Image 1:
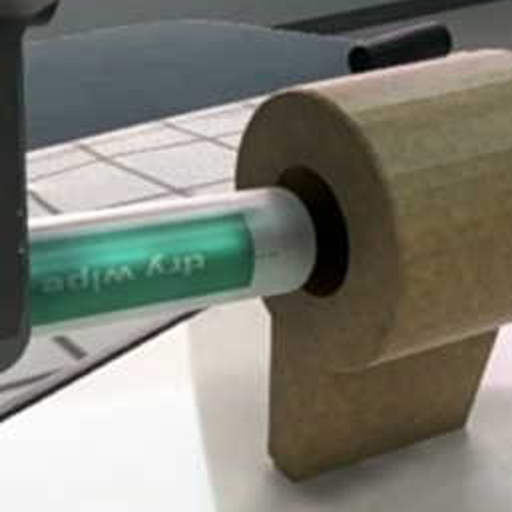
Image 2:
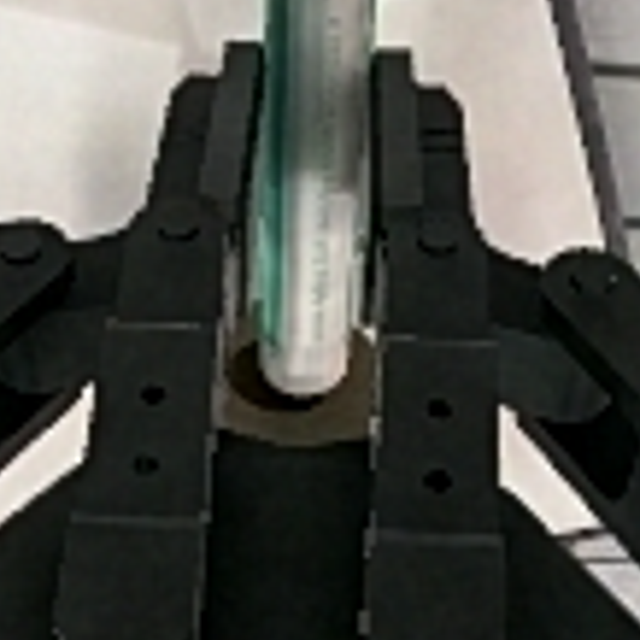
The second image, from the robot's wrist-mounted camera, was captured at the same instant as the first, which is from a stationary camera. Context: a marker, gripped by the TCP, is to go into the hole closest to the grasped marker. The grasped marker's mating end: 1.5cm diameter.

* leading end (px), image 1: (286, 238)
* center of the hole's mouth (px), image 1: (308, 231)
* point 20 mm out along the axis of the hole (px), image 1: (180, 263)
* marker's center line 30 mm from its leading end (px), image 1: (100, 268)
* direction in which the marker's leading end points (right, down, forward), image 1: [0.89, -0.13, 0.44]
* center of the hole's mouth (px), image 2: (281, 374)
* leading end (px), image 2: (303, 365)
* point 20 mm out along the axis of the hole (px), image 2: (293, 291)
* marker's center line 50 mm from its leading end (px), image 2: (314, 154)
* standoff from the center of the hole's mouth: 1.2 mm
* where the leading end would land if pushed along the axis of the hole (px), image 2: (302, 370)
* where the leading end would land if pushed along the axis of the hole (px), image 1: (293, 236)
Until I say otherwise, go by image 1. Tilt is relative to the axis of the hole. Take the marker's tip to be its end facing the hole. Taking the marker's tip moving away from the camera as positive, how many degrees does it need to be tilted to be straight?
-7°
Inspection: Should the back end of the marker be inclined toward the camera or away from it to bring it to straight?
The back end should be inclined 7° away from the camera.
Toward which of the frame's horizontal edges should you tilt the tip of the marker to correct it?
Toward the top edge
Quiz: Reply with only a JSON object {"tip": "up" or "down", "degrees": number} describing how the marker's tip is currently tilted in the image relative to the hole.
{"tip": "down", "degrees": 4}
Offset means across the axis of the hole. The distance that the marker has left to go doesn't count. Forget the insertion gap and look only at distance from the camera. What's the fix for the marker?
Move it toward the camera.
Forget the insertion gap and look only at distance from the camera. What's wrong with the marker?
Too far from the camera.
